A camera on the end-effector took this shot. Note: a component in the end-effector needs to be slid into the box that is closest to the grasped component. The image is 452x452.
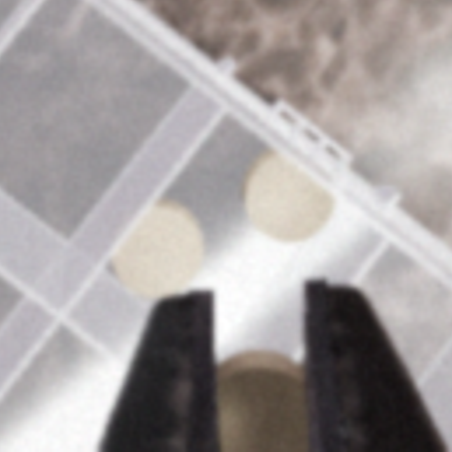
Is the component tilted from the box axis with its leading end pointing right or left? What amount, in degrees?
right, 7 deg
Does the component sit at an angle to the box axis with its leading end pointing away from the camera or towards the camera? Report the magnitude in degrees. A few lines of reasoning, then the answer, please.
If it were straight, the component would be seen about 31° from end-on
It's seen about 33° from end-on
Its tail end leans 33 - 31 = 2° away from the camera, so its leading end points towards the camera
=> towards, 2 deg
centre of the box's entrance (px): [226, 276]
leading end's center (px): [259, 402]
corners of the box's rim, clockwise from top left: [226, 111], [385, 237], [227, 442], [64, 316]
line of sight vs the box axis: 26 deg
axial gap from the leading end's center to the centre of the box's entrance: 25.2 mm
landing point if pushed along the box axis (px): [230, 276]
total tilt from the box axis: 7 deg
